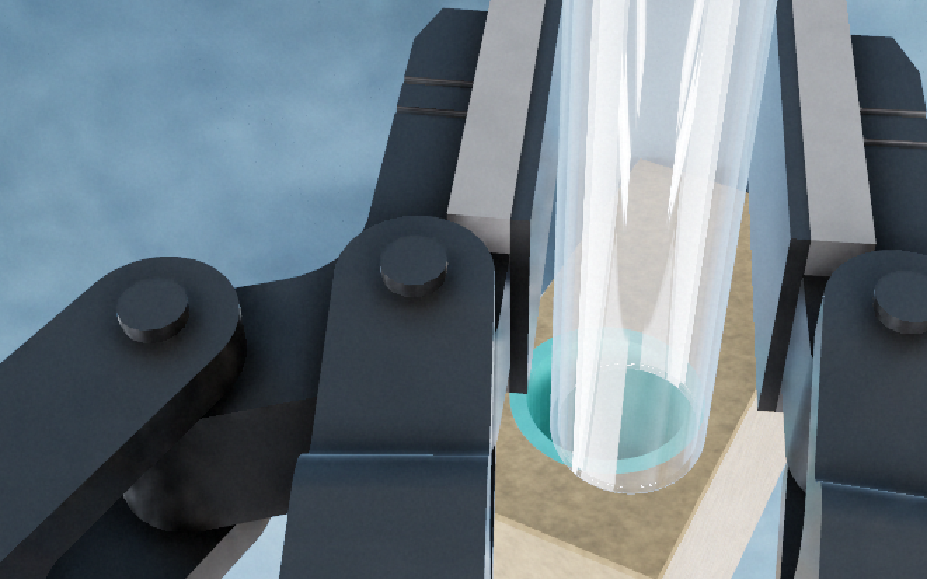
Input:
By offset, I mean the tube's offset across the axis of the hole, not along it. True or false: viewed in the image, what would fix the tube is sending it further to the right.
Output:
False
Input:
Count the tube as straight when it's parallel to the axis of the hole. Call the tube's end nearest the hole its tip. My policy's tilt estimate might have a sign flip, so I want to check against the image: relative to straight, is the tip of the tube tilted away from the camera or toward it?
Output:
The tip is tilted away from the camera.
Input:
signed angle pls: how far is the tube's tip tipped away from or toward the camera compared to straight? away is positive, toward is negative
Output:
+7.4°
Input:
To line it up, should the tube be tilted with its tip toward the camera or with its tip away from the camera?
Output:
Tilt it 7.4° with its tip toward the camera.
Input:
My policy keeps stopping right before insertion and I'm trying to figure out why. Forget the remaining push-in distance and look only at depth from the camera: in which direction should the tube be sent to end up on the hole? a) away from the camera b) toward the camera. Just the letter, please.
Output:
a
